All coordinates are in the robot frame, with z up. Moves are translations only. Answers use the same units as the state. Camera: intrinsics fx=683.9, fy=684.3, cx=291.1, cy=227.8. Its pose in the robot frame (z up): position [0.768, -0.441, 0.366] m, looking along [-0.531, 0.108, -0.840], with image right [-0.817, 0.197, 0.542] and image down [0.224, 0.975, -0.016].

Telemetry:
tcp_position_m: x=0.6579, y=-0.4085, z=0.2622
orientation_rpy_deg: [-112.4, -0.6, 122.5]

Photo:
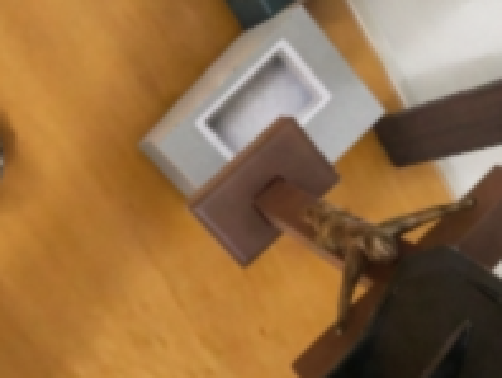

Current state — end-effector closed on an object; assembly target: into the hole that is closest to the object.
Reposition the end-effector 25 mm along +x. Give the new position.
x=0.6829, y=-0.4085, z=0.2622
